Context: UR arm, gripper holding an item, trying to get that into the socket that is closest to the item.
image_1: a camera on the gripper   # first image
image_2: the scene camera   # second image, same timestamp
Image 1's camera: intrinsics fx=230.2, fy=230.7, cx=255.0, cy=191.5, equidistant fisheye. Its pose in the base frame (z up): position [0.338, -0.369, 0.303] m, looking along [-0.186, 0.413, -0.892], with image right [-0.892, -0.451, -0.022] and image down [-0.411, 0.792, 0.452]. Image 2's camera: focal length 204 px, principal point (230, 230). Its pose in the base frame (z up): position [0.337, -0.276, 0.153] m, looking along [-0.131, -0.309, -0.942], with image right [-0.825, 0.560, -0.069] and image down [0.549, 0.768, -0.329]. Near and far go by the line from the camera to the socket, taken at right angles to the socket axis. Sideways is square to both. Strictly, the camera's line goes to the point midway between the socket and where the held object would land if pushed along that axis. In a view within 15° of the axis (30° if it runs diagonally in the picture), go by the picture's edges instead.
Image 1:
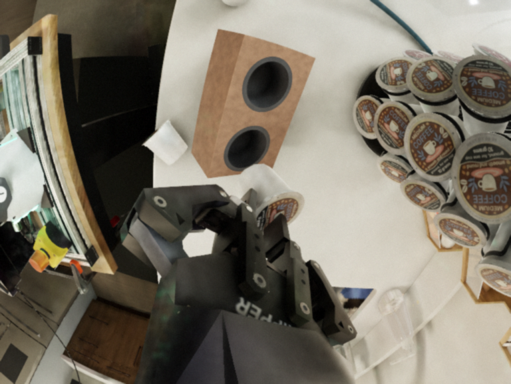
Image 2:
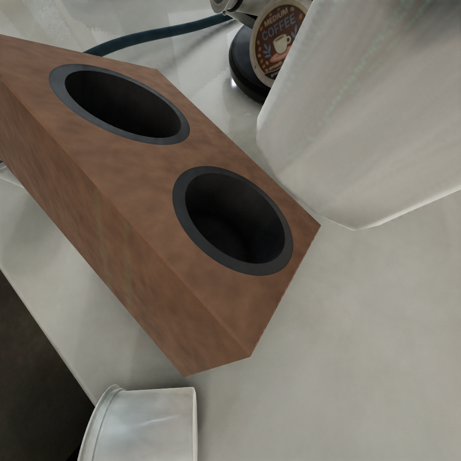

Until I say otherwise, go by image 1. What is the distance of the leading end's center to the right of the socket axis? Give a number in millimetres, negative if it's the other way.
-15.0
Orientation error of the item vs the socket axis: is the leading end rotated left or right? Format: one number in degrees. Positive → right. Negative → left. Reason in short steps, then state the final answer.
Leading end at (254, 179)
30 mm back along its center line: (269, 202)
If it were straight, that would be at (272, 200)
The difference has a component of 3.3 px left
At about 1.19 px/mm, that's 3.3 / 1.19 = 2.8 mm
Its back end leans asin(2.8 / 30) = 5° that way, so its leading end points right
=> +5
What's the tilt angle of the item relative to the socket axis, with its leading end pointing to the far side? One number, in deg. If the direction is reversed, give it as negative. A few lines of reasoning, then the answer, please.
Leading end at (254, 179)
30 mm back along its center line: (269, 202)
If it were straight, that would be at (272, 200)
The difference has a component of 1.4 px to the near side
At about 0.6 px/mm, that's 1.4 / 0.6 = 2.3 mm
Its back end leans asin(2.3 / 30) = 4° that way, so its leading end points to the far side
=> +4
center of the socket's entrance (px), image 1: (247, 149)
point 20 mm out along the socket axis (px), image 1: (258, 160)
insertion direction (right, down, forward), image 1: [-0.53, -0.63, 0.57]
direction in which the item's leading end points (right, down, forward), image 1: [-0.42, -0.66, 0.62]
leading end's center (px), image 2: (318, 167)
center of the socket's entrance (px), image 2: (239, 212)
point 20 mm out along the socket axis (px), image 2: (269, 175)
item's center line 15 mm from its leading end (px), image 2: (377, 108)
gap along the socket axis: 34.9 mm
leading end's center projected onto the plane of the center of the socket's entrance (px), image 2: (243, 243)
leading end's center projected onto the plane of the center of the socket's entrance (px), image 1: (236, 158)
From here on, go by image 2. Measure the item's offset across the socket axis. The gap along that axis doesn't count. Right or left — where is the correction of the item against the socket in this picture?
Left
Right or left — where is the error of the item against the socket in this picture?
Right
